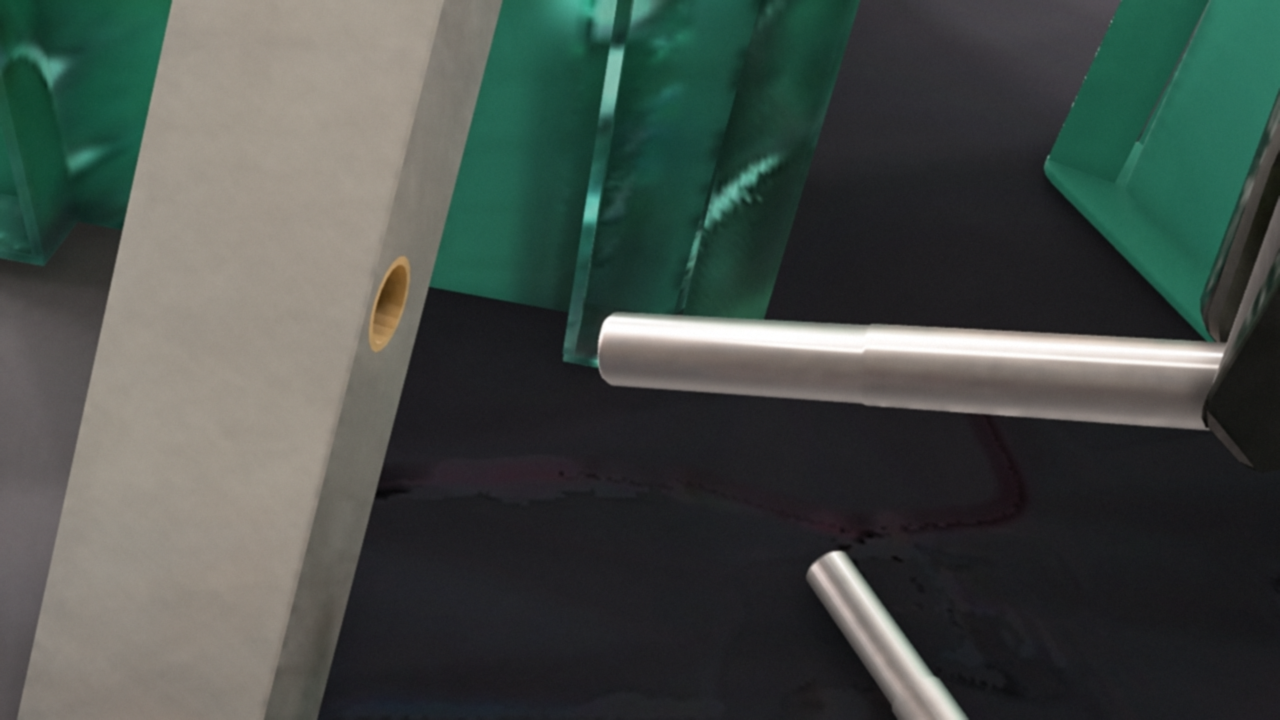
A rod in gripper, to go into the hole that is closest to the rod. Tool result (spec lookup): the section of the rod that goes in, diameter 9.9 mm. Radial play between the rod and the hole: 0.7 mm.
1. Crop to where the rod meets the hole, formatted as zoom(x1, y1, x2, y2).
zoom(280, 60, 900, 680)
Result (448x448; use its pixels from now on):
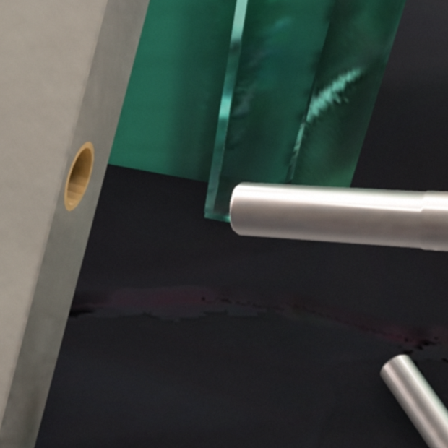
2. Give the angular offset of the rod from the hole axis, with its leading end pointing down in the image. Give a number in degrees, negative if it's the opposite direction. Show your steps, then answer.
Leading end at [236, 208]
30 mm back along its center line: [396, 218]
If it were straight, that would be at [390, 255]
The difference has a component of 35.6 px up in the image
At about 5.51 px/mm, that's 35.6 / 5.51 = 6.5 mm
Its back end leans asin(6.5 / 30) = 13° that way, so its leading end points down in the image
So: 13
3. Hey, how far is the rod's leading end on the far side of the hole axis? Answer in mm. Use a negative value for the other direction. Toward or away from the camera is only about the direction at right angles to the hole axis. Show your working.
Leading end at [236, 208], hole at [79, 176]
Gap along the axis ≈ 30.9 mm
Pushed straight in, it lands at [83, 161]
Its miss has a component of 0.8 px closer to the camera
Scale that way ≈ 1.57 px/mm
Offset = 0.8 / 1.57 = 0.5 mm
So: -0.5
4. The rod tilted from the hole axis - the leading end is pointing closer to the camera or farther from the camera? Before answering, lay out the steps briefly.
If it were straight, the rod would be seen about 83° from end-on
It's seen about 71° from end-on
Its back end leans 83 - 71 = 12° closer to the camera, so its leading end points farther from the camera
So: farther
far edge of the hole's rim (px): [88, 178]
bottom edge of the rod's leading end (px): [234, 234]
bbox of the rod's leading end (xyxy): [227, 182, 245, 234]
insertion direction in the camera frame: [-0.95, -0.29, 0.09]
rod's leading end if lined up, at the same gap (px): [232, 223]
